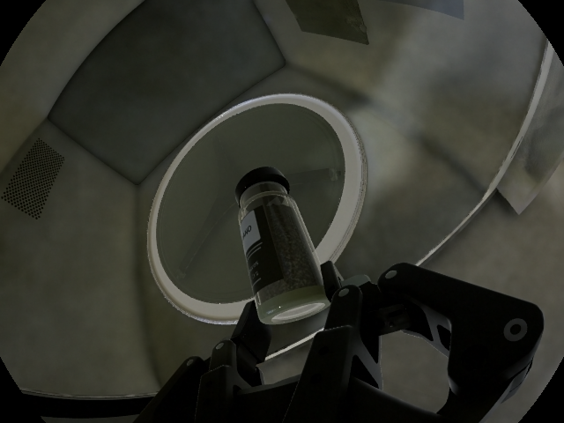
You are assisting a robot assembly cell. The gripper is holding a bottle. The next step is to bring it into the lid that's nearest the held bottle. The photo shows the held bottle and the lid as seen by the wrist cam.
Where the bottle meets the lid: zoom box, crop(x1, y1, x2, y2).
crop(150, 110, 370, 330)
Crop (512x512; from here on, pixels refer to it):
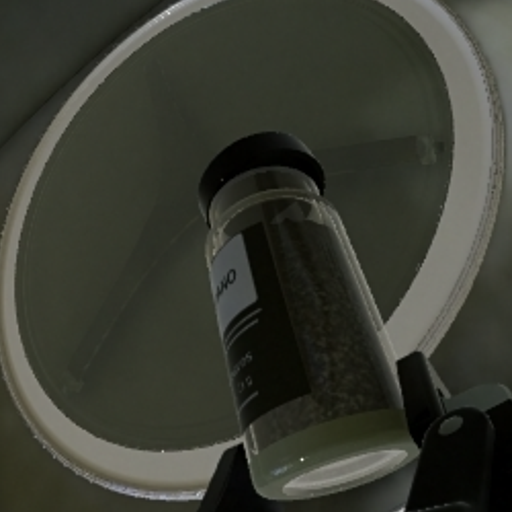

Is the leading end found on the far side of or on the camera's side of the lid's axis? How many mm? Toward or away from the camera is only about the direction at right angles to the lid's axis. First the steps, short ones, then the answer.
Leading end at (265, 209), lid at (268, 203)
Gap along the axis ≈ 5.7 mm
Pushed straight in, it lands at (258, 198)
Its miss has a component of 8.8 px towards the camera
Scale that way ≈ 1.98 px/mm
Offset = 8.8 / 1.98 = 4.4 mm
Answer: Camera's side, 4.4 mm

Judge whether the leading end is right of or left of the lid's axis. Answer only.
Left

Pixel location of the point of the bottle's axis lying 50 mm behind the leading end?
(303, 338)

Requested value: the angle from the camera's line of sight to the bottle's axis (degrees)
47 degrees

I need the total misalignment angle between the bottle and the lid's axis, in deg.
11 degrees

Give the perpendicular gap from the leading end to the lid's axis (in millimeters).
4.9 mm
